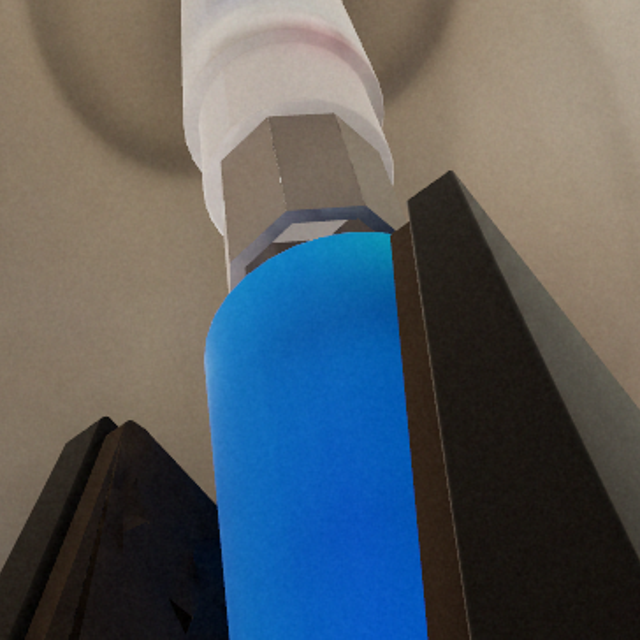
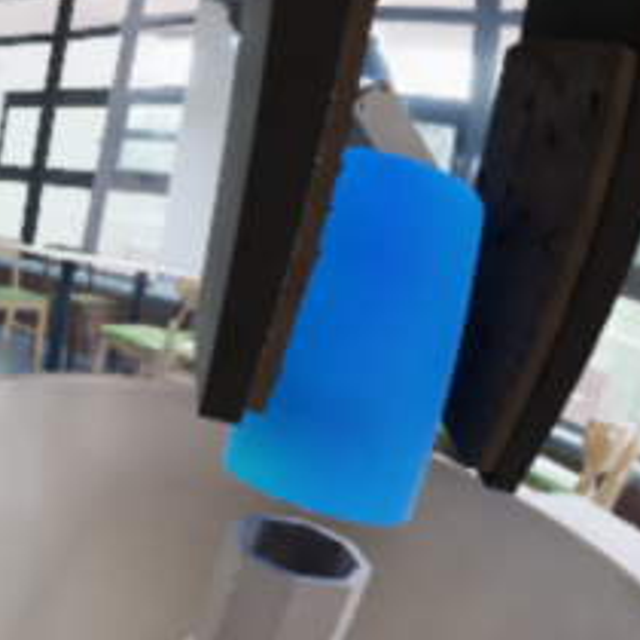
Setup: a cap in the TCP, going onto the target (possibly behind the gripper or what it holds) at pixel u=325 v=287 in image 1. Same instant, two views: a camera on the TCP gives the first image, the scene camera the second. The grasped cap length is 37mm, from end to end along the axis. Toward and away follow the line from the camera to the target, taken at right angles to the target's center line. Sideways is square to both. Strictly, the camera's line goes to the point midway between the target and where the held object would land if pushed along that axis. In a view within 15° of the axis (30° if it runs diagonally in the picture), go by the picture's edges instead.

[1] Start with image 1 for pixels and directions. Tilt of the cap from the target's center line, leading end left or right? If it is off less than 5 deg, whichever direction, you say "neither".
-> neither
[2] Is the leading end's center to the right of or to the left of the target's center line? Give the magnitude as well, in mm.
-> Right, 0.5 mm
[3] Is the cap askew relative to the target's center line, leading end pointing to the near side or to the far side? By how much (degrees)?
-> Near side, 5.4 deg
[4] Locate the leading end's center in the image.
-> (343, 339)
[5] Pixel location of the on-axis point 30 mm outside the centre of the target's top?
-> (388, 555)
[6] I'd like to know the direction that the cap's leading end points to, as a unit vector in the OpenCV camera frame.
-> [-0.22, -0.48, 0.85]
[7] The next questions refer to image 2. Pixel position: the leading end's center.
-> (316, 487)
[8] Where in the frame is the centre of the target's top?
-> (301, 547)
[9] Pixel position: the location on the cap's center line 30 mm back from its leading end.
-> (377, 238)
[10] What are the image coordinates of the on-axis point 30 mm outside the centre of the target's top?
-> (369, 305)
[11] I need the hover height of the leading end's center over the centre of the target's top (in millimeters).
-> 7.9 mm
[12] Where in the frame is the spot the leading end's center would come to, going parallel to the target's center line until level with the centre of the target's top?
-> (297, 546)
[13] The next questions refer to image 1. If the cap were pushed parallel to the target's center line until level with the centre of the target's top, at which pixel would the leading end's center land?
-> (330, 285)
